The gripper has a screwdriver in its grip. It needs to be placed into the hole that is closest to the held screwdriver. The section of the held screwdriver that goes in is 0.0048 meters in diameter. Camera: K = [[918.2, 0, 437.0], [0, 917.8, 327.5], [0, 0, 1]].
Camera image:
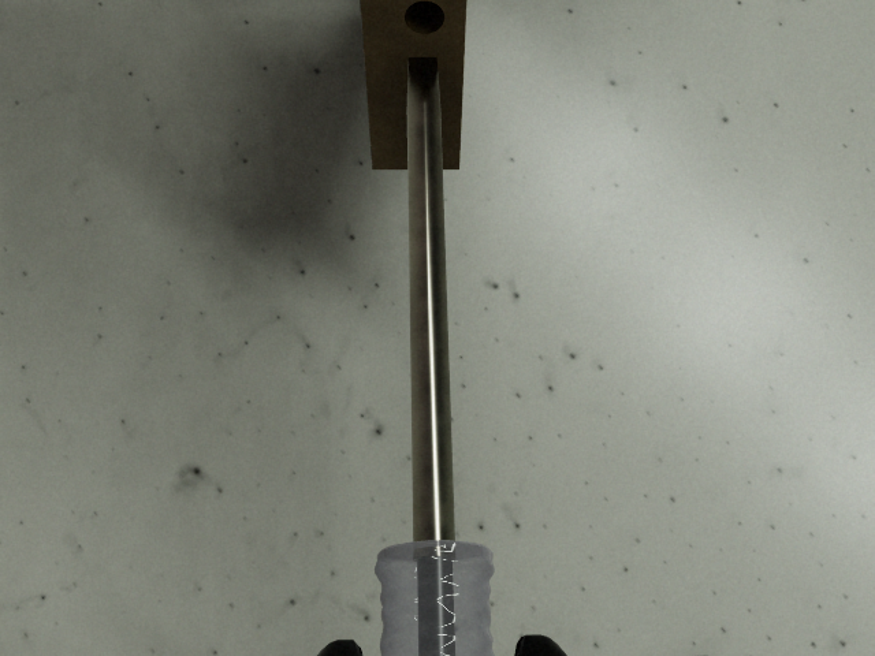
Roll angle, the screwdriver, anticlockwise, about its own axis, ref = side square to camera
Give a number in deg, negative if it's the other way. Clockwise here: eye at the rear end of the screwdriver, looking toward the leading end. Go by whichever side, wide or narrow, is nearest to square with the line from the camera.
-1
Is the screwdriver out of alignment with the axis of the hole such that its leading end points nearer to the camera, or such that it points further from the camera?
nearer
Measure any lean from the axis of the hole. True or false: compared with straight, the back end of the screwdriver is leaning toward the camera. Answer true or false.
false
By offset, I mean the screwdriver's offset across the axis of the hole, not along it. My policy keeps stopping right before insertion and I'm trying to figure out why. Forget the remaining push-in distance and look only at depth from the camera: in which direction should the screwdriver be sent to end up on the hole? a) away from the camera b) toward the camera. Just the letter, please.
b
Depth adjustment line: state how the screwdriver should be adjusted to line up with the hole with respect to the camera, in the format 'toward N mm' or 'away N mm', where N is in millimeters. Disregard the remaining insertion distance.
toward 5.3 mm
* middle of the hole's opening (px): x=424, y=17
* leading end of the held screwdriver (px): x=422, y=58
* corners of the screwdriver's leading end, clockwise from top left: x=407, y=55, x=437, y=55, x=437, y=61, x=407, y=61
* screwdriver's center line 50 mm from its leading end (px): x=430, y=378
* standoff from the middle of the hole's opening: 2.3 mm
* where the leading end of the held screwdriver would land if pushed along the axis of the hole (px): x=422, y=47
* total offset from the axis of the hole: 5.3 mm
